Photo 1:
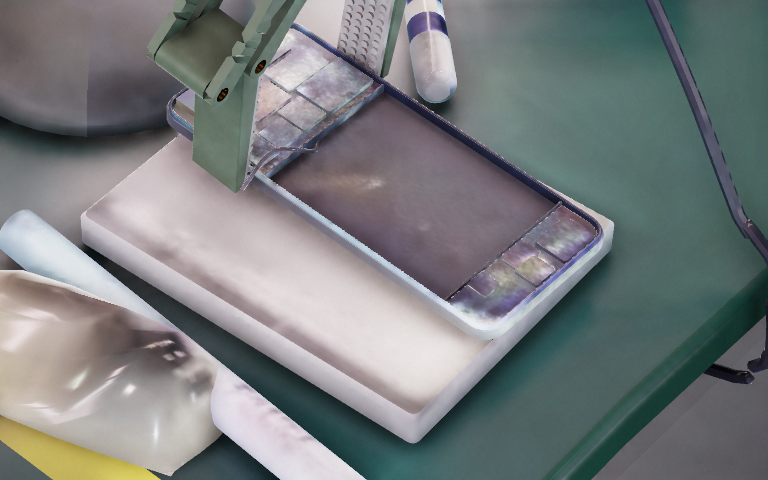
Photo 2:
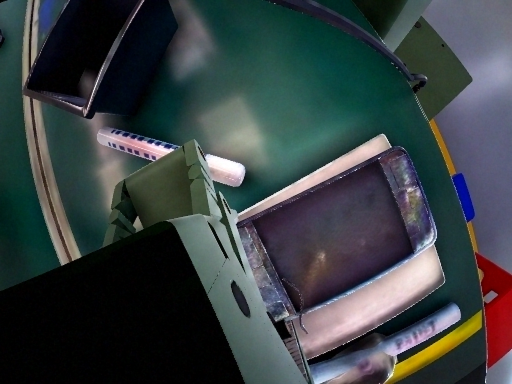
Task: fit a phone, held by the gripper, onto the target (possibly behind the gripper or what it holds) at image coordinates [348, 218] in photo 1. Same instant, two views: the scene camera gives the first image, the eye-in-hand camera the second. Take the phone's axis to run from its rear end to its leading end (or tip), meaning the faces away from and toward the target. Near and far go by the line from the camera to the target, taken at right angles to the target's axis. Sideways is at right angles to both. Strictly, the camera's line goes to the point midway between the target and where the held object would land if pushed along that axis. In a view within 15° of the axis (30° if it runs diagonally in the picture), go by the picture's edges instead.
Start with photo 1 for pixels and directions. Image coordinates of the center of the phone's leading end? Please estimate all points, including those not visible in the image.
[381, 179]
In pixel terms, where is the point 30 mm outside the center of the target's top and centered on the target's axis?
[349, 162]
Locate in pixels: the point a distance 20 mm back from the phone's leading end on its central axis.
[384, 143]
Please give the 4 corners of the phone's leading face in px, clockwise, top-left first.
[156, 118], [286, 26], [612, 241], [486, 350]
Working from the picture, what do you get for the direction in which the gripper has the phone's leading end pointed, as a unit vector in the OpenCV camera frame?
[-0.06, 0.67, 0.74]
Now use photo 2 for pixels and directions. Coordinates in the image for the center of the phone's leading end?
[315, 249]
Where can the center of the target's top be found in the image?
[327, 271]
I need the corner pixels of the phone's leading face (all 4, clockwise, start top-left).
[177, 249], [399, 143], [435, 239], [226, 338]
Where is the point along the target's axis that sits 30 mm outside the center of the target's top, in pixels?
[335, 288]
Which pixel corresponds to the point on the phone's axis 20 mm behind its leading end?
[321, 256]
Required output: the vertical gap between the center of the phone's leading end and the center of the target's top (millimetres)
5.7 mm
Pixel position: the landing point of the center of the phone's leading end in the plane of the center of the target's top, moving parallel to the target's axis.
[314, 247]
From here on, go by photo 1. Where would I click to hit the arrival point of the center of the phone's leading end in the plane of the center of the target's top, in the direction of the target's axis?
[380, 189]
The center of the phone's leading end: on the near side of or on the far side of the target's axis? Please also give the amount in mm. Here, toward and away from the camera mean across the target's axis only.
far side, 16.1 mm
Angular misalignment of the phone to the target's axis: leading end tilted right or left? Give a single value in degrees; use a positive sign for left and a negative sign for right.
+2.0
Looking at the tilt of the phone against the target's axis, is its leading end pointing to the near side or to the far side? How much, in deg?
far side, 1.5 deg
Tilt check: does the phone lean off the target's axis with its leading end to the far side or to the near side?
far side
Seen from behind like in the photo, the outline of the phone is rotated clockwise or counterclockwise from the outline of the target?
clockwise
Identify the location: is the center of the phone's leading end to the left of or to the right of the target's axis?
right
